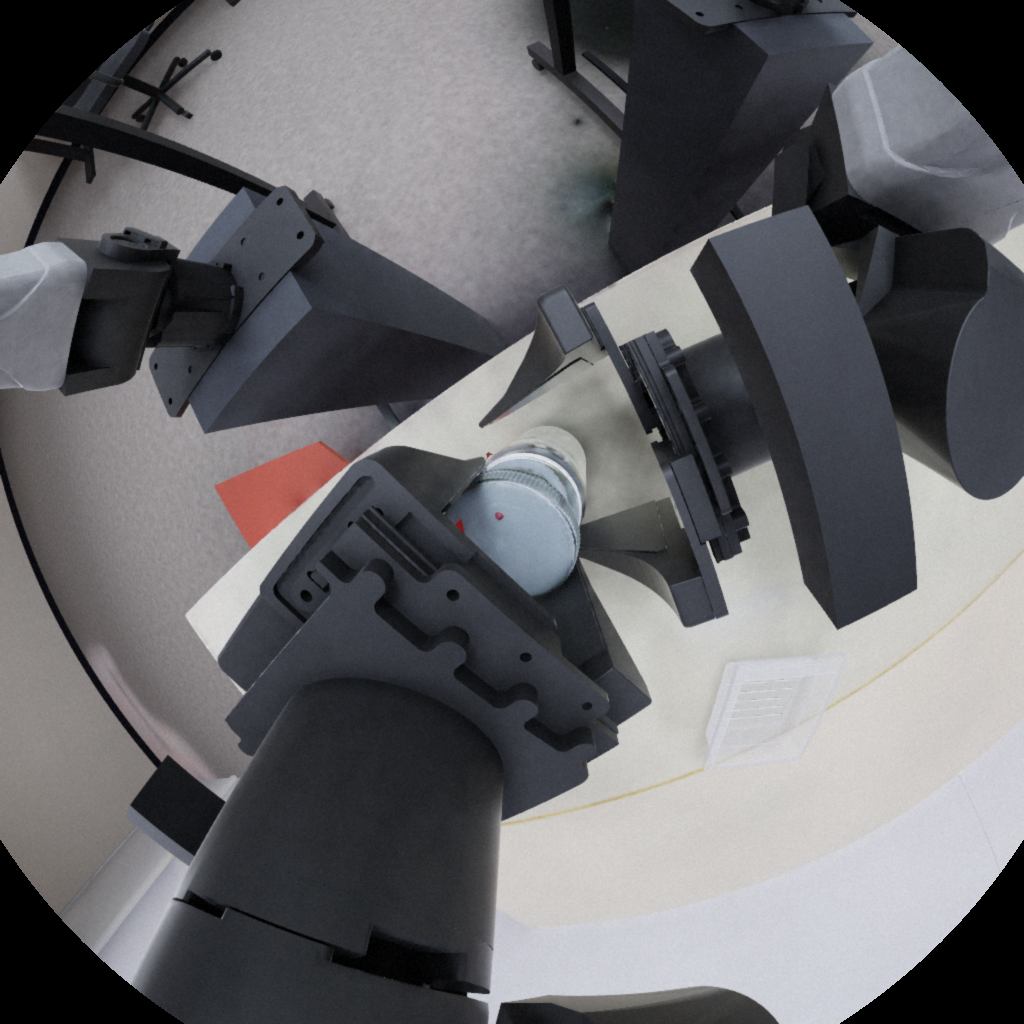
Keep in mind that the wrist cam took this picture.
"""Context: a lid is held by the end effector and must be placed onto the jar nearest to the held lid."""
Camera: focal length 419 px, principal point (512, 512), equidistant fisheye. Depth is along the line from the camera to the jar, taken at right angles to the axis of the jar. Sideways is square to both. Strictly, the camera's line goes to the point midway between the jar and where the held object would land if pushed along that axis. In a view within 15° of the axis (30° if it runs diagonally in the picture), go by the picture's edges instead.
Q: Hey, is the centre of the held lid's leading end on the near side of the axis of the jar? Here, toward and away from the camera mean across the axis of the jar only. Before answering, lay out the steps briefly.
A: Leading end at (513, 531), jar at (522, 513)
Gap along the axis ≈ 6.7 mm
Pushed straight on, it lands at (516, 525)
Its miss has a component of 14.6 px to the far side
Scale that way ≈ 2.35 px/mm
Offset = 14.6 / 2.35 = 6.2 mm
So: No
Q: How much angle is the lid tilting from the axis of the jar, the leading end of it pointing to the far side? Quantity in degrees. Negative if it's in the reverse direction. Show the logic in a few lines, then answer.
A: If it were straight, the lid would be seen about 22° from end-on
It's seen about 34° from end-on
Its back end leans 34 - 22 = 12° to the far side, so its leading end points to the near side
So: -12
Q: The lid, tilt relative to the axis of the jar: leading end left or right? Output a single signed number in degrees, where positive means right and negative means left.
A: 1
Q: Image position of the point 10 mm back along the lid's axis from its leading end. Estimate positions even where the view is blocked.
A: (505, 544)
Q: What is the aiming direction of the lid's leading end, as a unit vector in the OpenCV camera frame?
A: [0.27, -0.45, 0.85]
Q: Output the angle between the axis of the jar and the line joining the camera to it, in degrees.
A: 19
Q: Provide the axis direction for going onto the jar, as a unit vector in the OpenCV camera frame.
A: [0.17, -0.29, 0.94]
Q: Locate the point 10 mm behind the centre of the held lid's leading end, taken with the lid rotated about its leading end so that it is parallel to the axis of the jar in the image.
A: (508, 540)
